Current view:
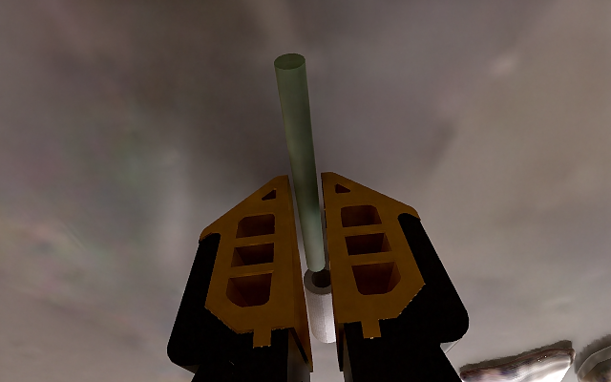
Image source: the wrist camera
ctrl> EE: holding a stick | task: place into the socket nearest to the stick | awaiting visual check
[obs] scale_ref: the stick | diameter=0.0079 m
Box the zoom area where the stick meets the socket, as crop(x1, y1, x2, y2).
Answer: crop(260, 200, 390, 330)
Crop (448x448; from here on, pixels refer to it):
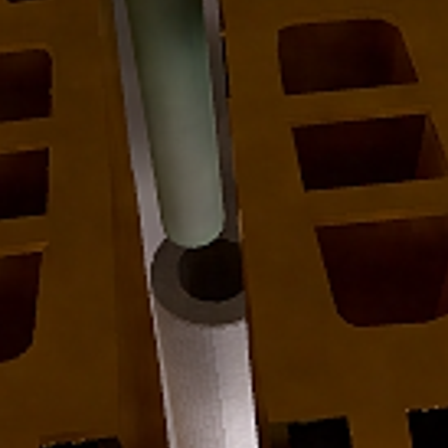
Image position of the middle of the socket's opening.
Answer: (214, 269)
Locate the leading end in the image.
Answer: (192, 219)
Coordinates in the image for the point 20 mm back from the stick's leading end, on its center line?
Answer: (180, 128)
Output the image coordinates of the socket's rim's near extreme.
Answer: (218, 302)
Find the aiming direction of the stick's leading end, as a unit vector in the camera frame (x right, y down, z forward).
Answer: [0.09, 0.67, 0.74]
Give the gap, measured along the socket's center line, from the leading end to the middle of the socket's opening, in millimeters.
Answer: 13.5
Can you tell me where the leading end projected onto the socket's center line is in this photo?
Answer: (207, 207)
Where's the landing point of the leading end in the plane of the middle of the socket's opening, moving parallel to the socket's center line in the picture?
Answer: (200, 282)
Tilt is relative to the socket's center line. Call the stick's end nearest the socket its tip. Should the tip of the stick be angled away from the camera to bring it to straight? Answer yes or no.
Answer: no
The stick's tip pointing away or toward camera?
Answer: away
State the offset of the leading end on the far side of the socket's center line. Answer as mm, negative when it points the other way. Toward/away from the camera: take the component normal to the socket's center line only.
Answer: -1.8
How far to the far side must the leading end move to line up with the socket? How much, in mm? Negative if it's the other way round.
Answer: 1.8
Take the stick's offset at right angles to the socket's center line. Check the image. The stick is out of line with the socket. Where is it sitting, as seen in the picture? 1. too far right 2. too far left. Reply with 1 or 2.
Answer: 2
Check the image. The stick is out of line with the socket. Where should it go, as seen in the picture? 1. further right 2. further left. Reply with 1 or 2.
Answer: 1
